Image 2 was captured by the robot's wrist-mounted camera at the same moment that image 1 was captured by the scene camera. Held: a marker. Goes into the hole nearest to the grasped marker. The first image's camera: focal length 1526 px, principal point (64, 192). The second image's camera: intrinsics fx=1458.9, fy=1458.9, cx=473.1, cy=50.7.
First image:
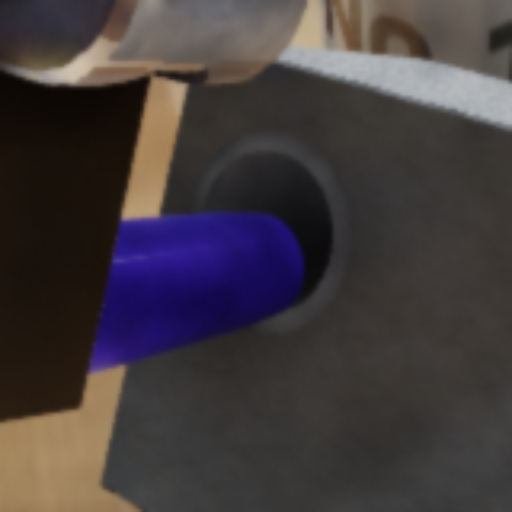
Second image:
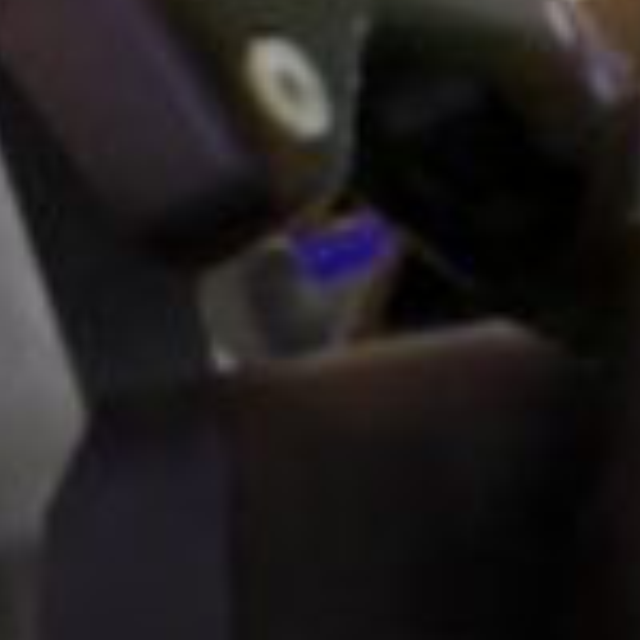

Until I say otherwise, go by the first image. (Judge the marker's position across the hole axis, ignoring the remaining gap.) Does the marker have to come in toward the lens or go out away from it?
out
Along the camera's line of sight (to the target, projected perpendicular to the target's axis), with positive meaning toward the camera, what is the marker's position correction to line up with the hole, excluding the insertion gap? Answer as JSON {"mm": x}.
{"mm": -4.9}
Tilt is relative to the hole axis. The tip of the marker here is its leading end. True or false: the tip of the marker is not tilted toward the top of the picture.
False
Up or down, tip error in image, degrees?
Up 4°
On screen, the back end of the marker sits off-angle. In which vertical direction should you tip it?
Up
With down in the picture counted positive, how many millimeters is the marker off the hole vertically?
3.0 mm
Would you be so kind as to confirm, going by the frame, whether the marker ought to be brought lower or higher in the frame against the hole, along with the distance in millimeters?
Higher, 3.0 mm
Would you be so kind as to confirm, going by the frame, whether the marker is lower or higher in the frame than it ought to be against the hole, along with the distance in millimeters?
Lower, 3.0 mm
